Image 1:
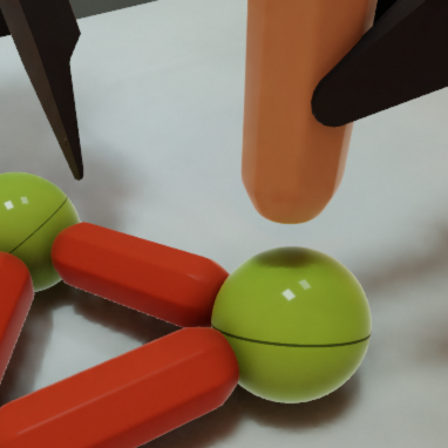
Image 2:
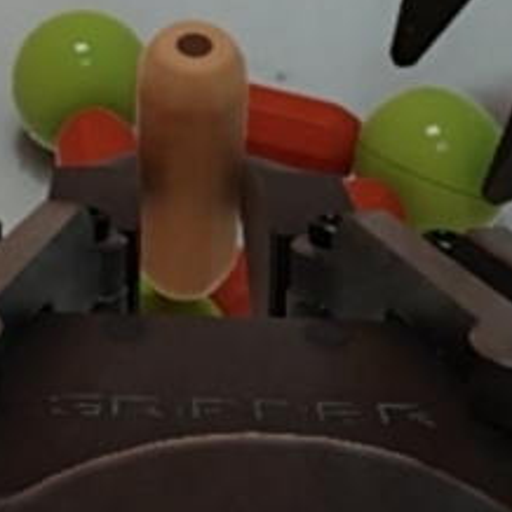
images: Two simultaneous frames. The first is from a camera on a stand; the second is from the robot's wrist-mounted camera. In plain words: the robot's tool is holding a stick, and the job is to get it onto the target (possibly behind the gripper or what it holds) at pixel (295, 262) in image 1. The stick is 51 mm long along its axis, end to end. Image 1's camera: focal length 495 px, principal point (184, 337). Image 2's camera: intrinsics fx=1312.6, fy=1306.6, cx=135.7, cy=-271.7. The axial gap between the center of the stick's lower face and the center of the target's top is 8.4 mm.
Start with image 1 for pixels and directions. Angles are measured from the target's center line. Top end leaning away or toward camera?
away
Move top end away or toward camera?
toward
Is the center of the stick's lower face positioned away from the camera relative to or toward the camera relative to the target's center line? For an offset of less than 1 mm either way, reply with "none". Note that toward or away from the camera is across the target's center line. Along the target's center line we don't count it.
Away
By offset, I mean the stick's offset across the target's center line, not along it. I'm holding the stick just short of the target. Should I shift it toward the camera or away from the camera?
I should shift it toward the camera.
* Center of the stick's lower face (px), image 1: (287, 208)
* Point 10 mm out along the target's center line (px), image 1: (299, 218)
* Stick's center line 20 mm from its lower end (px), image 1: (300, 101)
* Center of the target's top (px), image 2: (146, 302)
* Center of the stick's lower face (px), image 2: (183, 271)
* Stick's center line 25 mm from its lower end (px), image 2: (188, 165)
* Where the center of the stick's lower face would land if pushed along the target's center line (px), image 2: (182, 306)
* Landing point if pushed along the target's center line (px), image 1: (284, 244)
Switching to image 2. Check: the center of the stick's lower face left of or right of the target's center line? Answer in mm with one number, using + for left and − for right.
-6.4
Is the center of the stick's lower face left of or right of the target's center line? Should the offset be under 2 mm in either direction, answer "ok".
Right
